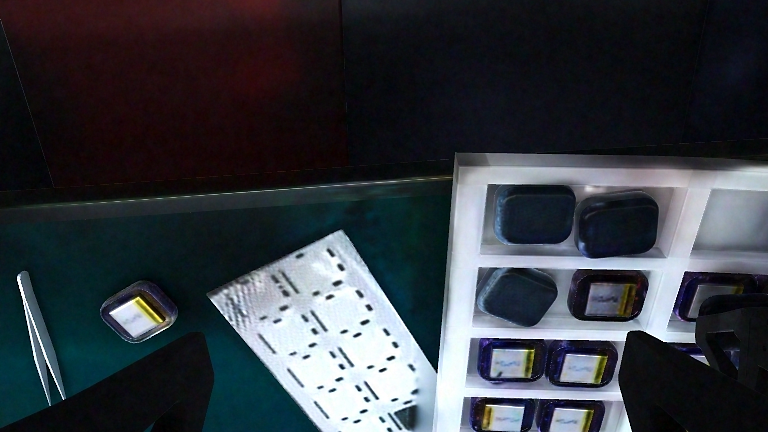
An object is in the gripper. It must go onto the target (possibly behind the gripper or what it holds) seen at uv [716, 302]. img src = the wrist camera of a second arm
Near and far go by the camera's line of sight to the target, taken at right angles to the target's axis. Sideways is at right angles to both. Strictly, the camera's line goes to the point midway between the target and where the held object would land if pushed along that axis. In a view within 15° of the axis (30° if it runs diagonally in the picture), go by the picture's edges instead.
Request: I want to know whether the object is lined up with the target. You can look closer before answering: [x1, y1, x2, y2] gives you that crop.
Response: [648, 240, 768, 360]
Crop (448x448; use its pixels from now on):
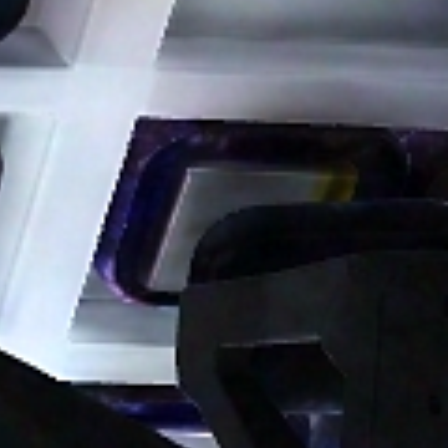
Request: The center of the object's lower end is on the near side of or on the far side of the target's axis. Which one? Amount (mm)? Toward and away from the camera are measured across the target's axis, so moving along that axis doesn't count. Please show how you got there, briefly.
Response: Leading end at x=323, y=307, target at x=253, y=235
Gap along the axis ≈ 15.7 mm
Pushed straight on, it lands at x=272, y=250
Its miss has a component of 22.8 px to the far side
Scale that way ≈ 4.55 px/mm
Offset = 22.8 / 4.55 = 5.0 mm
Answer: 5.0 mm to the far side
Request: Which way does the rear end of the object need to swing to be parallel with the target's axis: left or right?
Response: Left
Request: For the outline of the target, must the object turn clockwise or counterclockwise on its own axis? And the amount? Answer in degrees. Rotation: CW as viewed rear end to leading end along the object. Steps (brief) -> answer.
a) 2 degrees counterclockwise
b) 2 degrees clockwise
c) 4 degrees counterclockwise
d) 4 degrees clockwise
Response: Across its leading end, its midline runs from x=306, y=411 to x=340, y=200
Matched to the target, that would run from x=299, y=411 to x=347, y=200
So it's rolled about 4° counterclockwise
Answer: d
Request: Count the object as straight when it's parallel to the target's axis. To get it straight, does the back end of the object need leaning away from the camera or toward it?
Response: Away from the camera
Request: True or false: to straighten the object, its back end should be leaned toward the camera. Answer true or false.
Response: false
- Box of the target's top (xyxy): [146, 167, 365, 300]
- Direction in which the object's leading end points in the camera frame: [0.00, -0.28, 0.96]
